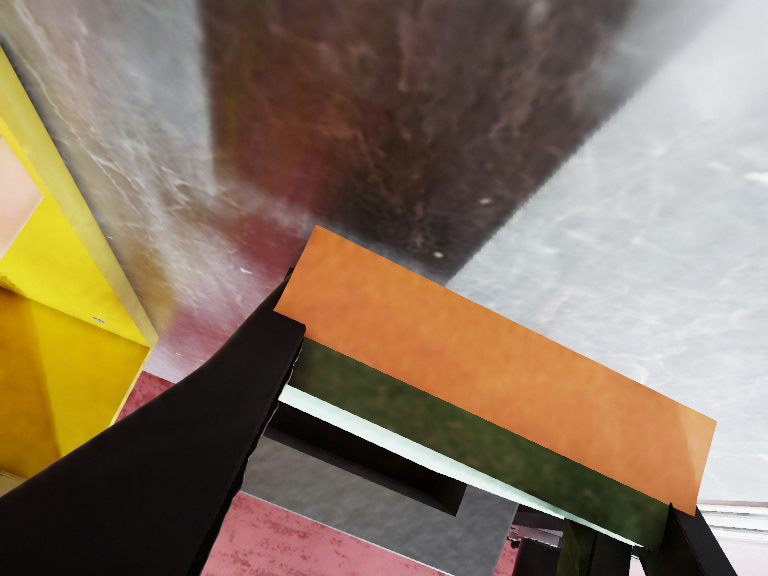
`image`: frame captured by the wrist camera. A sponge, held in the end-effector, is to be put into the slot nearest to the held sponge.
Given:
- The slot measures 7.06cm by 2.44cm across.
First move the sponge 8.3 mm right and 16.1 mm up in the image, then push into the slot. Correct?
Not yet. That move goes the wrong way. Swing the sponge's tail end 3° left and 4° down in the image, pivoting on its leading end. Shift the sponge 8.3 mm right and 16.1 mm down in the image. Then push it straight in.
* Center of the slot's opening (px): (375, 443)
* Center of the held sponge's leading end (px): (354, 396)
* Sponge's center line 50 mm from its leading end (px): (391, 396)
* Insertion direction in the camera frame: [-0.18, 0.10, 0.98]
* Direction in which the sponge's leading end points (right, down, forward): [-0.23, 0.17, 0.96]
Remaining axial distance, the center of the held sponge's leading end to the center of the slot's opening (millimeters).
Unclear when looking along the axis: probably 0 to 21 mm. A side view would help.
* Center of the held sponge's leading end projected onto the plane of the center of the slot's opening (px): (350, 394)
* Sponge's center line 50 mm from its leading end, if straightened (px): (382, 411)
